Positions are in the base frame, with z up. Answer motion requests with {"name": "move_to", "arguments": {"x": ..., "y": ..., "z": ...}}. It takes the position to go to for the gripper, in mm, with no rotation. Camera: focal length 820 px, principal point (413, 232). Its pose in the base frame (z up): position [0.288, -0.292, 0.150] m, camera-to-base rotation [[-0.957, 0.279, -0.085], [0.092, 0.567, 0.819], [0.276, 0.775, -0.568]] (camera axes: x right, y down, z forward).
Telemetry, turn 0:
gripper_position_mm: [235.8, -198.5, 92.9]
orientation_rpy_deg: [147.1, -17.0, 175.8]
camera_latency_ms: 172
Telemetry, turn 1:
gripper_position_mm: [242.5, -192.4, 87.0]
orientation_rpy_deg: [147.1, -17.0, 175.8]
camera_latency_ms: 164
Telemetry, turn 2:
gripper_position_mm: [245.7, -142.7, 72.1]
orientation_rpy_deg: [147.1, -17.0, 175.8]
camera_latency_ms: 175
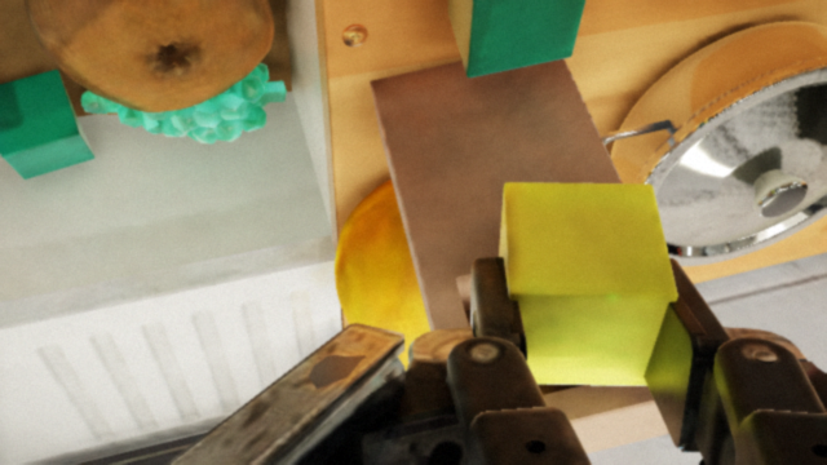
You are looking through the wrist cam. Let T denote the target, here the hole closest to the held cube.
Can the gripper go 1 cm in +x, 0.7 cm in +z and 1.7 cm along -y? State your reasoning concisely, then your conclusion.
Now at [245.7, -142.7, 72.1]
Move by [10.0, -17.0, 7.0]
x: 245.7 + 10.0 = 255.7
y: -142.7 - 17.0 = -159.7
z: 72.1 + 7.0 = 79.1
Answer: {"name": "move_to", "arguments": {"x": 255.7, "y": -159.7, "z": 79.1}}
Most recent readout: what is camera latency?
175 ms
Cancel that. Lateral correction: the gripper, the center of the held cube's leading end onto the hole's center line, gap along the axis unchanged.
{"name": "move_to", "arguments": {"x": 247.7, "y": -142.7, "z": 65.2}}
